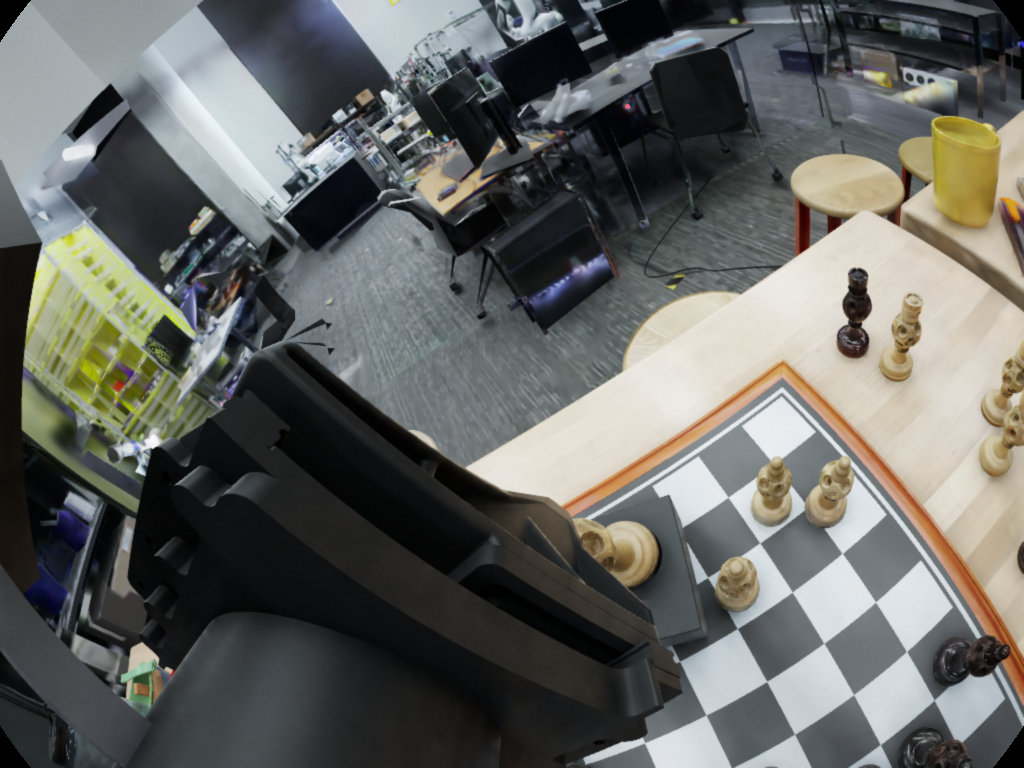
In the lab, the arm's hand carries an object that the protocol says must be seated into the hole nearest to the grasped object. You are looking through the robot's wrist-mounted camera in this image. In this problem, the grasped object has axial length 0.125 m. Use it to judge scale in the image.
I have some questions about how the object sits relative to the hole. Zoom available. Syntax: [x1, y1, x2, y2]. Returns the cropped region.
[540, 490, 700, 650]
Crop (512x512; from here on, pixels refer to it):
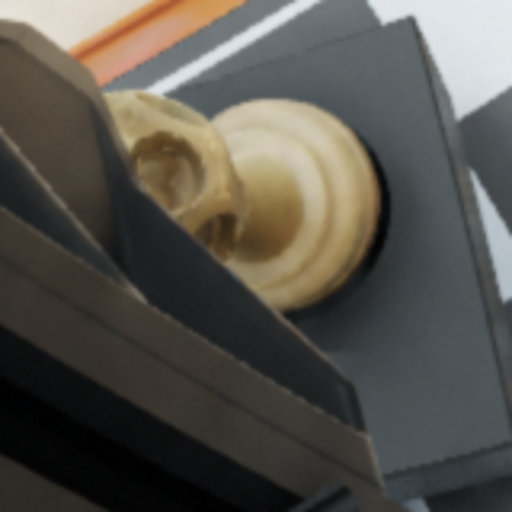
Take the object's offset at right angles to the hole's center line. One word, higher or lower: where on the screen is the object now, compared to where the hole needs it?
lower
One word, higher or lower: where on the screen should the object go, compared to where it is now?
higher
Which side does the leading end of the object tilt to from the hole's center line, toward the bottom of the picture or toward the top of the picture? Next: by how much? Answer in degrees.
12° up
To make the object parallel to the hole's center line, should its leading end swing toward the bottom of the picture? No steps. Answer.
yes
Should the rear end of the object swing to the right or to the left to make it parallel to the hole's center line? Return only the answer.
right
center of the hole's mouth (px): (276, 215)
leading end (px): (280, 207)
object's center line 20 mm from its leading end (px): (229, 205)
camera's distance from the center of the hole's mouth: 24.6 cm
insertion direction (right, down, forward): [0.47, 0.59, 0.65]
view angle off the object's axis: 24°
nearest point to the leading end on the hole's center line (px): (264, 204)
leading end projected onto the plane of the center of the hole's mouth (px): (291, 218)
